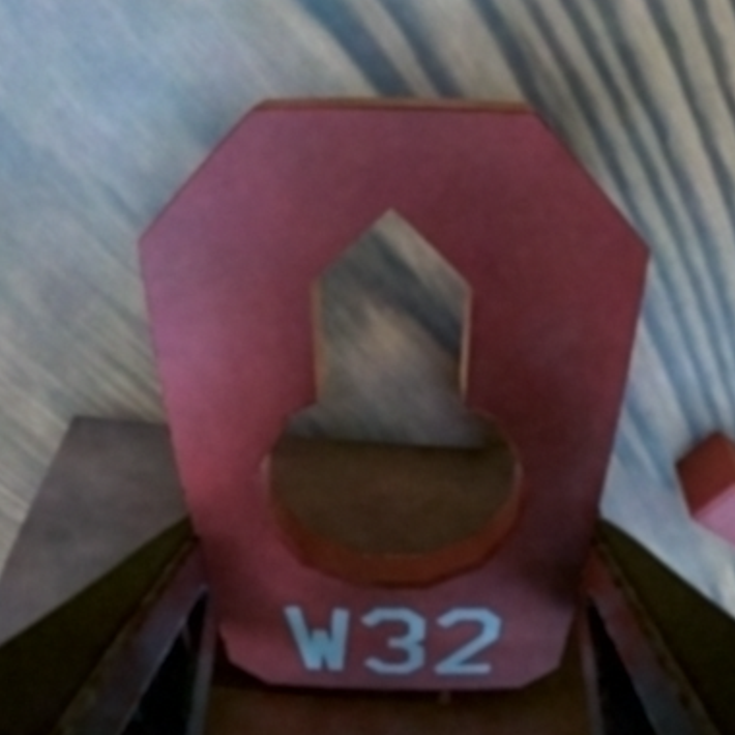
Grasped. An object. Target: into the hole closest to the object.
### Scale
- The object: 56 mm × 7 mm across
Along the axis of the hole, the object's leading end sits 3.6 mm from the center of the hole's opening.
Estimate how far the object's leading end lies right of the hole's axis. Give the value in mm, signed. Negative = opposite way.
18.3
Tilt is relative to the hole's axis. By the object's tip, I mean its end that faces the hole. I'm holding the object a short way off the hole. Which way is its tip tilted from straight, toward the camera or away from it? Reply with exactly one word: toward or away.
toward
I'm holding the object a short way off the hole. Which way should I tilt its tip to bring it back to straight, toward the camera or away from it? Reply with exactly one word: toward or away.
away
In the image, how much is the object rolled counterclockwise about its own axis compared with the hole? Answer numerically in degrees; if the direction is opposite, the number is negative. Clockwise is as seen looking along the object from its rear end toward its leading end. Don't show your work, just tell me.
-1
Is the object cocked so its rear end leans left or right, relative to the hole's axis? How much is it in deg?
4° left
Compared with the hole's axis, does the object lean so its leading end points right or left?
Right
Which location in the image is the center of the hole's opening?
(292, 675)
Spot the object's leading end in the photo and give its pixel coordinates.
(394, 672)
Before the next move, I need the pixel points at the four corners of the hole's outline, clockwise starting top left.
(147, 639), (448, 665), (449, 703), (138, 675)
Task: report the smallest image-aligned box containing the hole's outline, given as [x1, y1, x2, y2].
[138, 639, 449, 703]
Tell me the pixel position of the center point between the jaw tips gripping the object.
(393, 553)
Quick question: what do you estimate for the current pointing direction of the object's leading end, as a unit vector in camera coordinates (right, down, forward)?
[-0.03, 0.87, 0.49]
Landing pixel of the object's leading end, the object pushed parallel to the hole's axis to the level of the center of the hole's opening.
(393, 681)
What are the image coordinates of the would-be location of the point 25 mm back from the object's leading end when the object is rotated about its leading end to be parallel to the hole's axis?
(405, 600)
